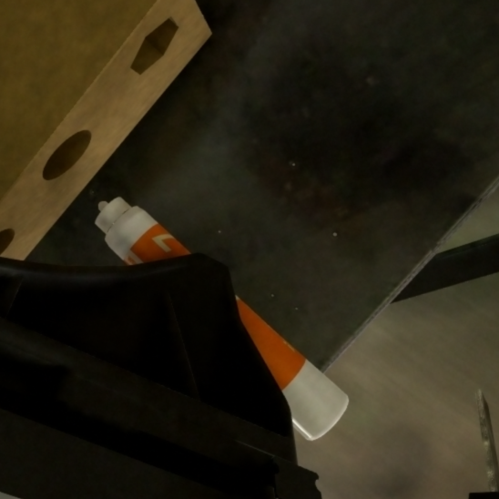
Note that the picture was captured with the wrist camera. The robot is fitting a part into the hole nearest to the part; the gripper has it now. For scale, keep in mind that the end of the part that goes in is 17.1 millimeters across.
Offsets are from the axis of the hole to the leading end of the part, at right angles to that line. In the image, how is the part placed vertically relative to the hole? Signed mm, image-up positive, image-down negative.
-3.9 mm

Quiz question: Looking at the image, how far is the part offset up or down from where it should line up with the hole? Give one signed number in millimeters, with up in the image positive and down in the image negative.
-3.9 mm

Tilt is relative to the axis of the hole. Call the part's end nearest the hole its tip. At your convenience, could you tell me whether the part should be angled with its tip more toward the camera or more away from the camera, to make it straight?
Toward

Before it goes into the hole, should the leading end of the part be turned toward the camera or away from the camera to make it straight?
toward

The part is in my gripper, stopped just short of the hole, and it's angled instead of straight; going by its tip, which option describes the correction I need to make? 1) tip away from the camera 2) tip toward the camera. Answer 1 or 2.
2
